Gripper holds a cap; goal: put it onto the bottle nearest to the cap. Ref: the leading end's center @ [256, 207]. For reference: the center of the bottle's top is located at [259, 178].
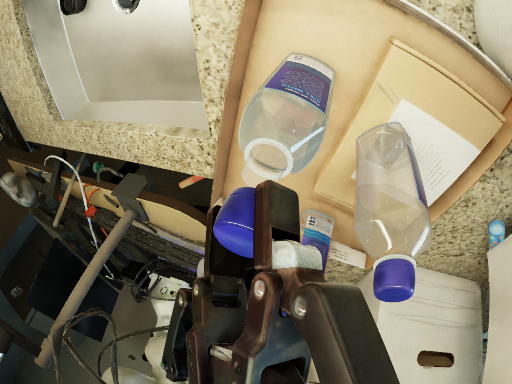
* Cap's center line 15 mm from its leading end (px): [246, 230]
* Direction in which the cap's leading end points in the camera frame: [0.32, -0.70, 0.64]
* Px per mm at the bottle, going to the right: 1.7
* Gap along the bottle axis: 26 mm
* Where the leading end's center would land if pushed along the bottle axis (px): [270, 174]
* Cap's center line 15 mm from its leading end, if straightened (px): [246, 230]
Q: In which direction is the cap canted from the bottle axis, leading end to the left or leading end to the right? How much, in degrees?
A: 0°
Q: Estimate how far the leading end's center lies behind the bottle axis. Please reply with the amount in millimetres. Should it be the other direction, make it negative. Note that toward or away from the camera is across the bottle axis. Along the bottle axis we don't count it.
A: -7
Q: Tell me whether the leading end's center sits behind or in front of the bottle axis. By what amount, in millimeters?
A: 7 mm in front
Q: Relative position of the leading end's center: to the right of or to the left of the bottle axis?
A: Right
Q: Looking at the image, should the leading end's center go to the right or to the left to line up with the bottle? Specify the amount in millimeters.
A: 5 mm left
